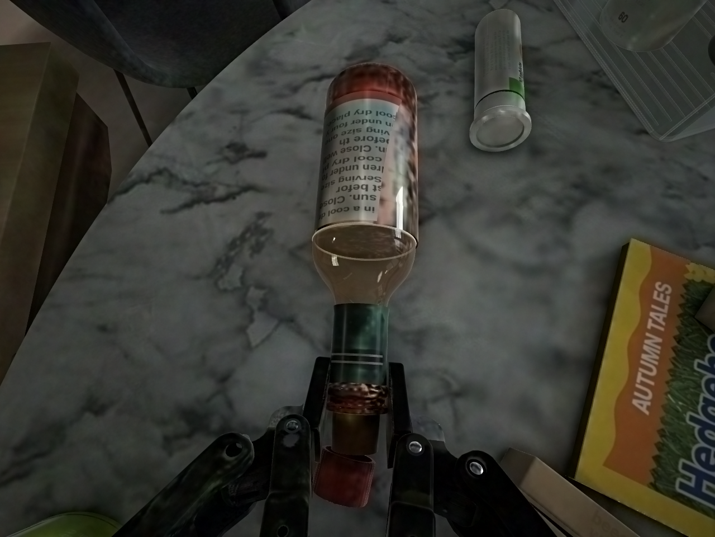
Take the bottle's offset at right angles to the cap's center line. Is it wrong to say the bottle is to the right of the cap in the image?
No

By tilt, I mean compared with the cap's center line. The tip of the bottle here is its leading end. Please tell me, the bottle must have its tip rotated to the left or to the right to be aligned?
To the left.

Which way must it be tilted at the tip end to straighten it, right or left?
left

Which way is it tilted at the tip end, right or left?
right

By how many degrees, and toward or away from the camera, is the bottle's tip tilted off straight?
3 degrees, away from the camera.

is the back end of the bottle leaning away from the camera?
no
